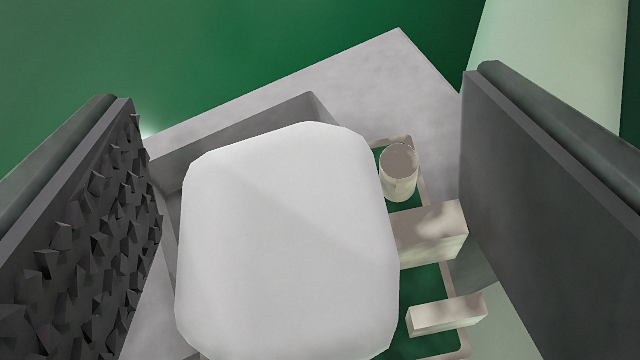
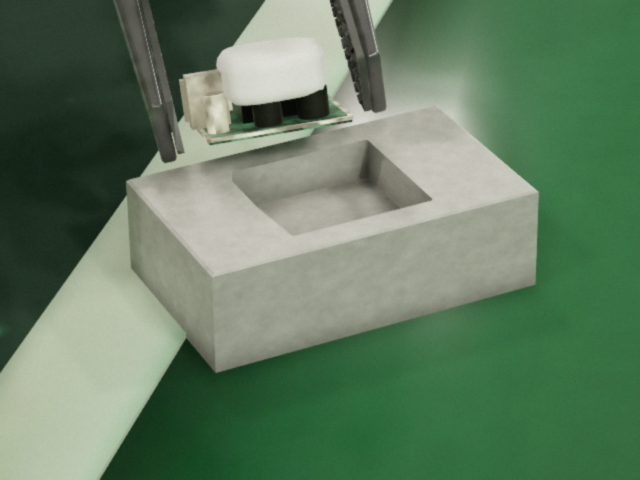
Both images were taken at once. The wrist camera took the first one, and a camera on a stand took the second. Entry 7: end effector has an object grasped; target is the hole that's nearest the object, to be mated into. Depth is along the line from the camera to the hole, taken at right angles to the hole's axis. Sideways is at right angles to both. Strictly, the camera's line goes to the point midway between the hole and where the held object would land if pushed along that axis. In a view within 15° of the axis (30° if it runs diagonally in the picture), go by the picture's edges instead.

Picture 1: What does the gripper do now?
Tilt the object's rear end 17.4 degrees further from the camera, pivoting on its leading end. Turn it 14.0 degrees anticlockwise, as seen from its rear end. Shift the object 4.7 mm to the left and 28.5 mm further from the camera. Then push it straight in.

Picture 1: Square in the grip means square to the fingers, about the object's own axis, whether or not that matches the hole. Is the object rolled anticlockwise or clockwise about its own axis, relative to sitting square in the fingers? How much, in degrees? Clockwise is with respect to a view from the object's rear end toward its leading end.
5.6 degrees anticlockwise

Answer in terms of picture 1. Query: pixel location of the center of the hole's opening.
(256, 185)

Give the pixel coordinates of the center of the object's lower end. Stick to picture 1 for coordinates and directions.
(320, 263)

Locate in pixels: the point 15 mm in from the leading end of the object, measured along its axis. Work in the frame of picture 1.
(310, 240)

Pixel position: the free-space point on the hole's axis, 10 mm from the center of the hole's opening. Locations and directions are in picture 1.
(241, 154)

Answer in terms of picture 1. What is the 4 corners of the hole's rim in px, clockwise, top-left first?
(140, 165), (317, 86), (394, 208), (178, 310)

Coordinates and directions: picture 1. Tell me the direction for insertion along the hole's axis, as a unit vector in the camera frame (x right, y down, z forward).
[0.20, 0.60, 0.78]

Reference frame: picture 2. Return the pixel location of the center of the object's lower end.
(267, 122)

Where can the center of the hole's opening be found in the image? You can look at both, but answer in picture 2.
(328, 186)

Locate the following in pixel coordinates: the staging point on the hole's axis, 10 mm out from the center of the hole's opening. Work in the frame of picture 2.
(327, 154)

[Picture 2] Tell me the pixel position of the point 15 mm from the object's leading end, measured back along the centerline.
(260, 70)

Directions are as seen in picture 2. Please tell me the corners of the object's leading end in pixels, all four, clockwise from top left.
(183, 123), (327, 99), (354, 121), (202, 146)

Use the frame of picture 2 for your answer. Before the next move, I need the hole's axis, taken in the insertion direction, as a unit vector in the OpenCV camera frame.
[0.01, 0.86, 0.50]

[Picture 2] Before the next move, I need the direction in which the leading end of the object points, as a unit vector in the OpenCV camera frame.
[0.13, 0.96, 0.24]

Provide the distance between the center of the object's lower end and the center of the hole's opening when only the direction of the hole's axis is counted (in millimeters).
7.9

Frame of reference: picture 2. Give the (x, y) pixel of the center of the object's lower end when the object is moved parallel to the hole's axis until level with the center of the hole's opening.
(267, 147)

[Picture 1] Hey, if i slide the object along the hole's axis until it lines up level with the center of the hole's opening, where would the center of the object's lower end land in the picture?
(330, 285)

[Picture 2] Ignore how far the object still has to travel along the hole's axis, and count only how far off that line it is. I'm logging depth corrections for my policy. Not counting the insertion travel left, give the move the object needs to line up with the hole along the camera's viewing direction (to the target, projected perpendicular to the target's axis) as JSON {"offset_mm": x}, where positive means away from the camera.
{"offset_mm": -23.7}

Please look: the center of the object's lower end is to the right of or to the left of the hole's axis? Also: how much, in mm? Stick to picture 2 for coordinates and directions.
16.6 mm left

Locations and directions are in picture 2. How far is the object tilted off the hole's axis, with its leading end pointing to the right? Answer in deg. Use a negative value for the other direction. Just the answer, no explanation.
6.4

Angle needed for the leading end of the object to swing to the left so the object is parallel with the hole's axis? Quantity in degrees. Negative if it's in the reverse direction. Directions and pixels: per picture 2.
6.4
